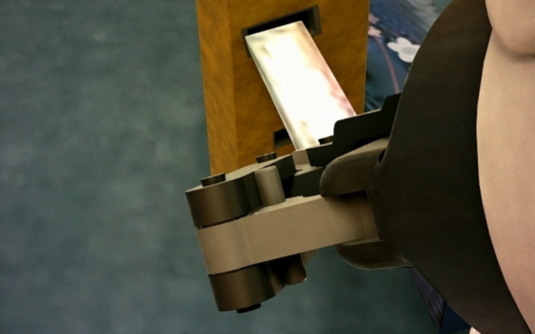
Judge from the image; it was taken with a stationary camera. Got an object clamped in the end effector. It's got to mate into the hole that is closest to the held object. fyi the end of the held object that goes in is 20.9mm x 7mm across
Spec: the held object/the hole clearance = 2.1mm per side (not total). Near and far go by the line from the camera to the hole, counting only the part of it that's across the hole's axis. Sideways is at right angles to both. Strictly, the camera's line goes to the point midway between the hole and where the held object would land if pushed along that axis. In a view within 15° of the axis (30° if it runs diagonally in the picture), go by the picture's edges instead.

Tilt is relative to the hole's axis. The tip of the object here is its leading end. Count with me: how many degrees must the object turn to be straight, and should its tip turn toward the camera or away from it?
4 degrees, away from the camera.
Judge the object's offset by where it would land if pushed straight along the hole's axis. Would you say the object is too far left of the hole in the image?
Yes
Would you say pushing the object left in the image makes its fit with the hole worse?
Yes
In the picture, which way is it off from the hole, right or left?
left
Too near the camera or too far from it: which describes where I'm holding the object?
Too near the camera.
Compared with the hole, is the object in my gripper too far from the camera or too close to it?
It's too close to the camera.
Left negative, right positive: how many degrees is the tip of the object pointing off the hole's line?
8°
